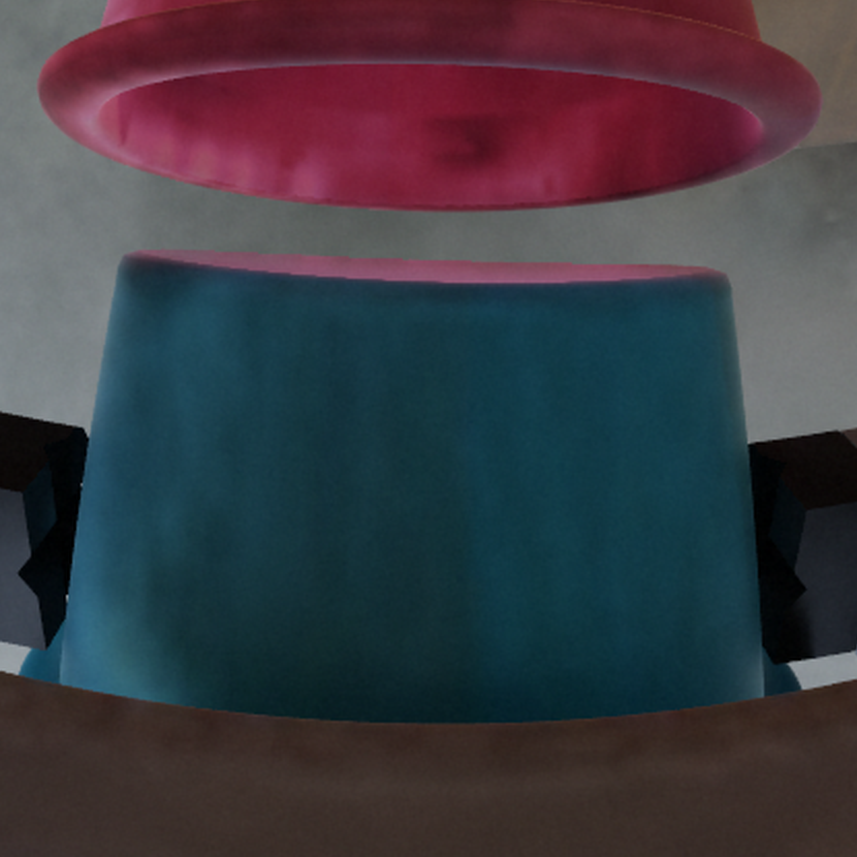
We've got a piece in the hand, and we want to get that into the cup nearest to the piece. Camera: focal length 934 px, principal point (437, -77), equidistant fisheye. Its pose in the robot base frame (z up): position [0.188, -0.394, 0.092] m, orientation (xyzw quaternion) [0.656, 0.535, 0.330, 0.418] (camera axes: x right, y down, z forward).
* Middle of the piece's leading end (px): (424, 267)
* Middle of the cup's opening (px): (428, 161)
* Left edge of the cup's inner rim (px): (111, 146)
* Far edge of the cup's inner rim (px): (427, 208)
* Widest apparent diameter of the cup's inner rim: 666 px
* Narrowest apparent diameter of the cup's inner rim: 140 px
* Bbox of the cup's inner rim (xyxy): [94, 67, 760, 207]
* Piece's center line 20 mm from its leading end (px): (418, 470)
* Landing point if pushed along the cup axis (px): (426, 170)
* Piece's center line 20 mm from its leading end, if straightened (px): (421, 475)
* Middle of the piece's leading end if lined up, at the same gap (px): (426, 263)

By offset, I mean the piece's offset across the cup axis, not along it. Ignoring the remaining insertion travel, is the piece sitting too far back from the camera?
Yes.

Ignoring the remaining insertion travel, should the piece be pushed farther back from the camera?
No.

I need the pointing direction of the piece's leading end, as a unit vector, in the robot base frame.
[-0.11, 0.04, -0.99]

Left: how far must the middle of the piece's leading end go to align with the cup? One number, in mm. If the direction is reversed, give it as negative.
0

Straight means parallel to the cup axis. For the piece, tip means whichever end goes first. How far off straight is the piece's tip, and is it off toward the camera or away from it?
7°, toward the camera

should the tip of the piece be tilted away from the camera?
yes

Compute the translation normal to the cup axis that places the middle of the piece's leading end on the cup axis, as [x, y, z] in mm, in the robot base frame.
[-4.6, 1.2, 0.0]

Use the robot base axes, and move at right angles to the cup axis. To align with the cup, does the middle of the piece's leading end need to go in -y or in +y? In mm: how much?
1 mm +y

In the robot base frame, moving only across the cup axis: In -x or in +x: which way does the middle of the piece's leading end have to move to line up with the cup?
-x
